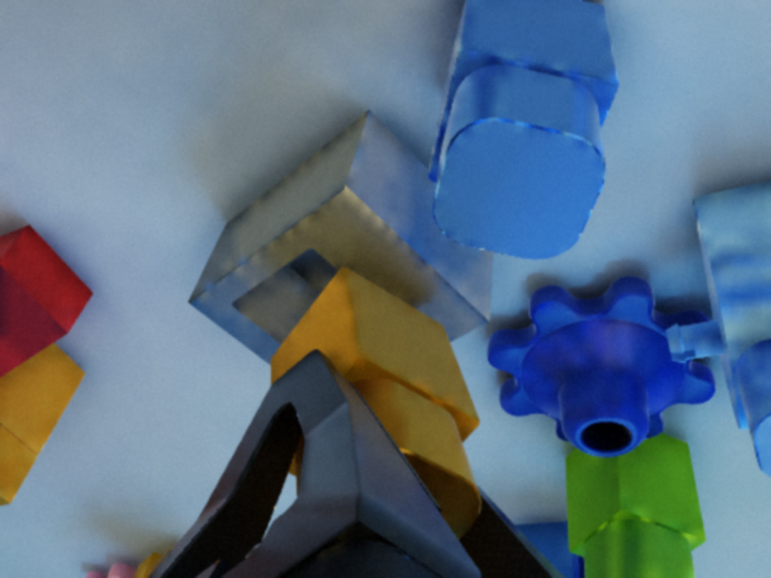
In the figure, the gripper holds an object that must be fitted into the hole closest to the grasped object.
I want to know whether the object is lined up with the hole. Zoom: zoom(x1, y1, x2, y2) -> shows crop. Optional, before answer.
zoom(200, 120, 650, 570)
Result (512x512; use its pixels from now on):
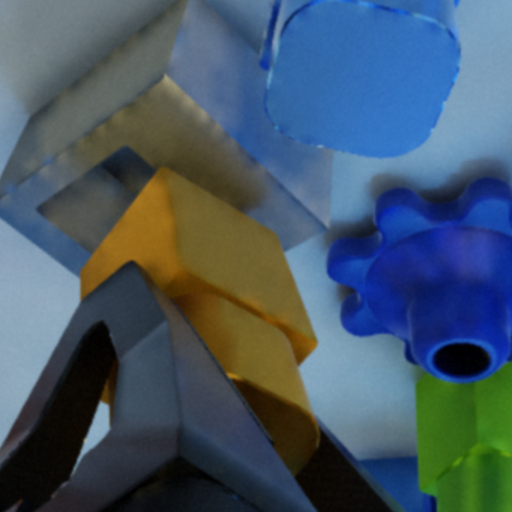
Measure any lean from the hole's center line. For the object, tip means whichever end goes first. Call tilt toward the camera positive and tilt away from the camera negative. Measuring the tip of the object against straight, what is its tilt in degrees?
-17°
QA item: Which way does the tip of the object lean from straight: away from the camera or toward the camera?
The tip leans 17° away from the camera.
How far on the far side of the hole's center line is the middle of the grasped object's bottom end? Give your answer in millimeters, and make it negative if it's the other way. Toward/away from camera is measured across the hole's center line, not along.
-7.0
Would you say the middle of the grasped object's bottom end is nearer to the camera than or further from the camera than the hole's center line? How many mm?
Nearer, 7.0 mm
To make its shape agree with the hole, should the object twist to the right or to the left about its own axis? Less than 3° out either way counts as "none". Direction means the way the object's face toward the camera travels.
Right
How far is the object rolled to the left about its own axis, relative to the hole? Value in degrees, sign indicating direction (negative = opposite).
+10
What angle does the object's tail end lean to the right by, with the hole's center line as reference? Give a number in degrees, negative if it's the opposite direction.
+12
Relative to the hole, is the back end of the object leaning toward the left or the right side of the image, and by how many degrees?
Toward the right side, 12 degrees
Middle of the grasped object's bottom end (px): (179, 253)
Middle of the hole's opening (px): (129, 220)
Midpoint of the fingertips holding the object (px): (179, 337)
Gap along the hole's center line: 12.5 mm
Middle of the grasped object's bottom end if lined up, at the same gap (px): (117, 260)
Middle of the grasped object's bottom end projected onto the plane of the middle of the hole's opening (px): (188, 213)
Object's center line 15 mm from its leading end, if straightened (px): (166, 307)
